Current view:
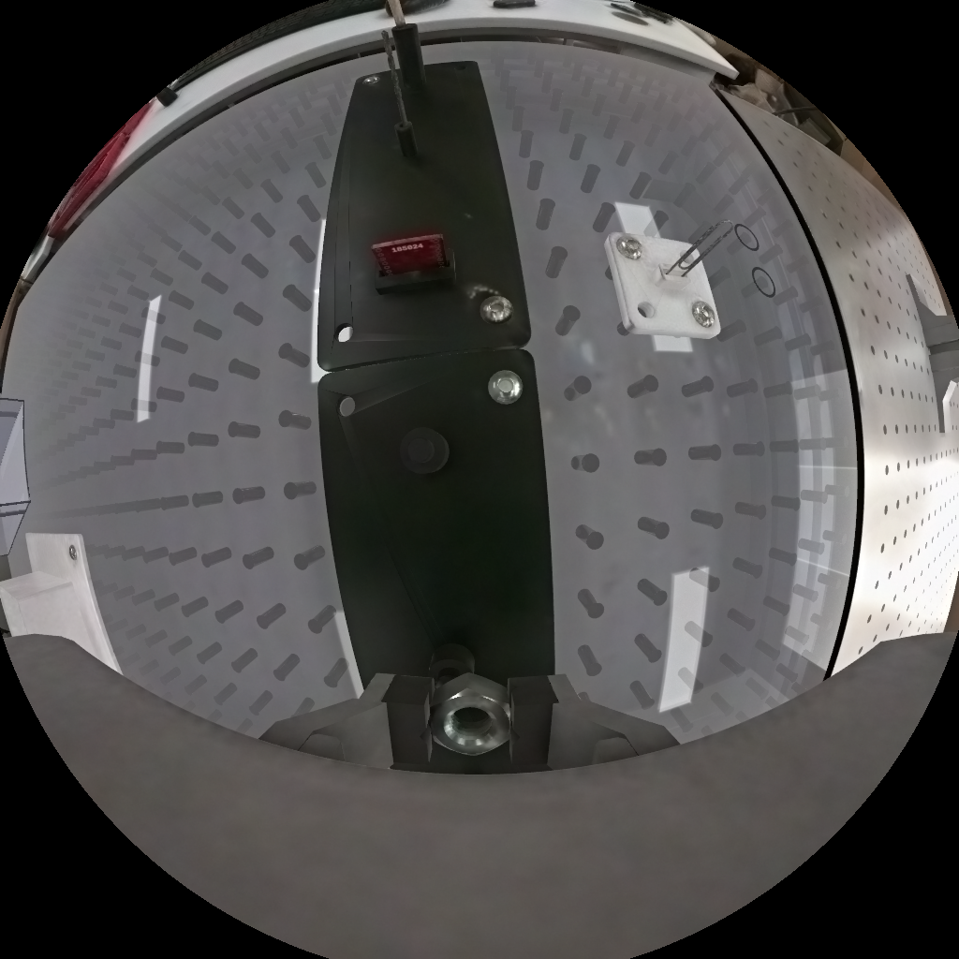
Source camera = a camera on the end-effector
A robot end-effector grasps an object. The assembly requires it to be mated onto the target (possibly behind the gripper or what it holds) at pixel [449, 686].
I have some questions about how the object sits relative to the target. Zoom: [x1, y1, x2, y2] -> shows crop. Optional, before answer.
[390, 620, 530, 760]
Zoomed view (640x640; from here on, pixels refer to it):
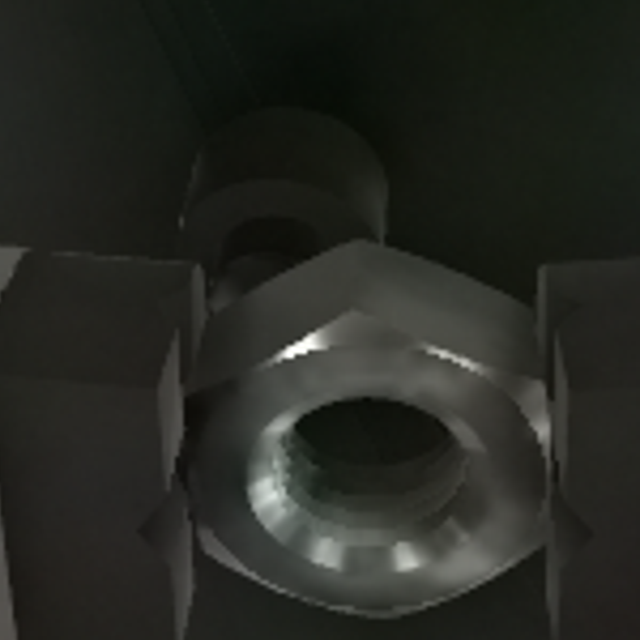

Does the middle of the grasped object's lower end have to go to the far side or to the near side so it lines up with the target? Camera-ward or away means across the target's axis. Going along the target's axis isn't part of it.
Far side

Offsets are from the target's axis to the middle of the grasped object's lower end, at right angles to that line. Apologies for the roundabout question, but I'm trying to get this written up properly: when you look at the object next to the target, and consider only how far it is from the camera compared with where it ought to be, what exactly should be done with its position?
Move it farther from the camera

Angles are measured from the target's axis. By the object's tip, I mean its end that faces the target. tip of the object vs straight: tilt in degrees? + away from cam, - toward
+8.1°

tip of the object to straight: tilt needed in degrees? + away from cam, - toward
-8.1°
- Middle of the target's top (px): [271, 305]
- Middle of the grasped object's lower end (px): [373, 388]
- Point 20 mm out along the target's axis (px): [241, 505]
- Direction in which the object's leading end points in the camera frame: [0.00, 0.09, 1.00]
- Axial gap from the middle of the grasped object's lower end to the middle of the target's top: 13 mm
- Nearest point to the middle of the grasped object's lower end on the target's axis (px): [252, 429]
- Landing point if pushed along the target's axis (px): [379, 264]
